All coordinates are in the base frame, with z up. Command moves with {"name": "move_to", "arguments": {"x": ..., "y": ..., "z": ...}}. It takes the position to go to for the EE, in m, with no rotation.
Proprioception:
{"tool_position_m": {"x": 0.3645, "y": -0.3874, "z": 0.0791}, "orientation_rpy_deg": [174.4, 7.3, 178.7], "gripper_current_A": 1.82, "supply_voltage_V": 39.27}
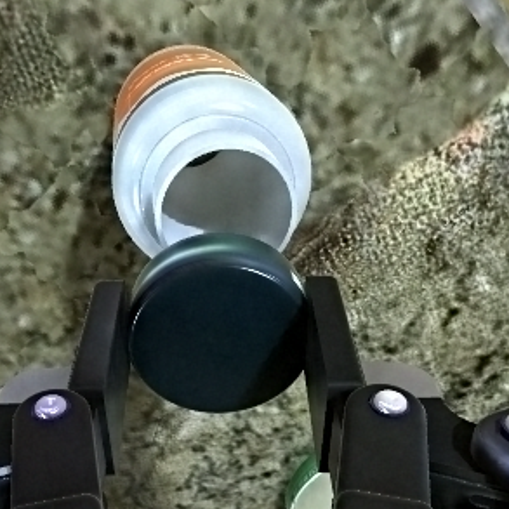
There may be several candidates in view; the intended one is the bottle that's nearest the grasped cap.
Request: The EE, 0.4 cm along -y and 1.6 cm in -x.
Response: {"name": "move_to", "arguments": {"x": 0.3485, "y": -0.3914, "z": 0.0791}}
